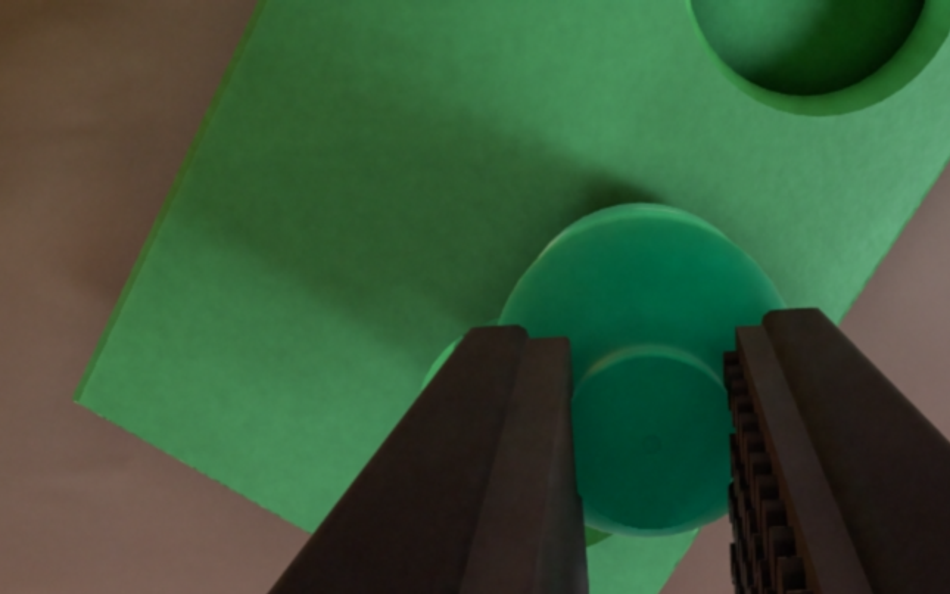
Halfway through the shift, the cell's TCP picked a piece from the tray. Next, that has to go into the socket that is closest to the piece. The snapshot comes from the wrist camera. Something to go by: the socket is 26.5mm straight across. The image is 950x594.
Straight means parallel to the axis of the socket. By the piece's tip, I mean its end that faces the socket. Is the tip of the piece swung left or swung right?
It's swung left.
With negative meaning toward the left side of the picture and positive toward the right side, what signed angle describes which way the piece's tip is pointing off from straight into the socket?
-3°
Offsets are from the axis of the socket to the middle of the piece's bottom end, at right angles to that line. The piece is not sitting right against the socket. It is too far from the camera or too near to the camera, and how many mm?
Too near to the camera, by 17 mm.
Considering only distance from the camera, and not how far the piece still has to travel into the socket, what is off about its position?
It is too close to the camera
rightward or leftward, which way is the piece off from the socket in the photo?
rightward
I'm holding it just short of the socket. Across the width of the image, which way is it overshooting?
To the right.
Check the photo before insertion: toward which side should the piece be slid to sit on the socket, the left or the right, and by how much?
The left, 7 mm
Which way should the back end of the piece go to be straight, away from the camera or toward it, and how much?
Away from the camera, 3 degrees.
